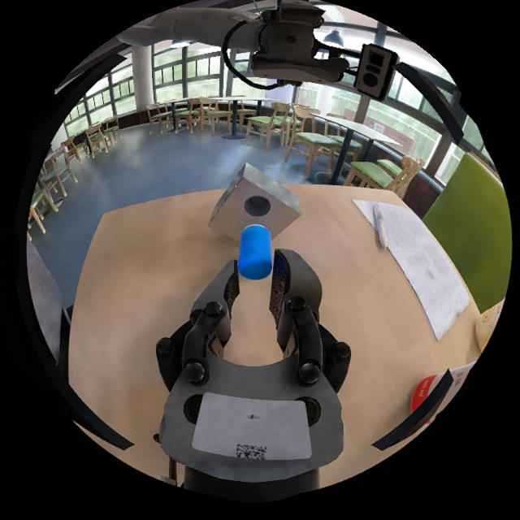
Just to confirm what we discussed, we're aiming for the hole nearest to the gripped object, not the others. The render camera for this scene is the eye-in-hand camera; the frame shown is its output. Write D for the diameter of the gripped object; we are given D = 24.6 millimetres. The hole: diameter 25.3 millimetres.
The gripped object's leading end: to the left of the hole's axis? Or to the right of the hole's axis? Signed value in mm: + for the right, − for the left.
0.3

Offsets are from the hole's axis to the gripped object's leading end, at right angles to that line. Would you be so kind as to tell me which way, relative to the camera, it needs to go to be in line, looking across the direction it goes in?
Toward the camera

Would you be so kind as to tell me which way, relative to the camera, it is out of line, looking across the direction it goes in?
Away from the camera

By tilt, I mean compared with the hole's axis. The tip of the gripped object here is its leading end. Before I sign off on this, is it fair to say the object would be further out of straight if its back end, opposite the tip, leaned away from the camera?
No

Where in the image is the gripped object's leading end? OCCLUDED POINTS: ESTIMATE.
x=255, y=237

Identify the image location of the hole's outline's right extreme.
x=270, y=207

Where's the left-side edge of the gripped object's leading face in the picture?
x=240, y=236

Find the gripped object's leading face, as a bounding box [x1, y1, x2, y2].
[240, 225, 270, 247]

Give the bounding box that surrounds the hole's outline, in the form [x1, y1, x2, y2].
[244, 195, 270, 216]

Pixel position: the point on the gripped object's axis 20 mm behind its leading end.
x=255, y=254

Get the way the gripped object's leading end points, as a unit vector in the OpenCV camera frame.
[0.00, -0.75, 0.66]

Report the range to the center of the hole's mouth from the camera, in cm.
17.8 cm

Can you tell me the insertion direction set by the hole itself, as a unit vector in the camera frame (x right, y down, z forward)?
[0.03, -0.80, 0.60]

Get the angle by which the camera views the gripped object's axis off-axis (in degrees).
41.6°

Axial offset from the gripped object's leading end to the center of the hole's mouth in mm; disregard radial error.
37.9 mm

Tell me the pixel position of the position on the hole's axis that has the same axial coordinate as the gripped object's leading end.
x=255, y=234

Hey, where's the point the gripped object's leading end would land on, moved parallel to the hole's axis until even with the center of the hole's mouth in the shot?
x=257, y=209
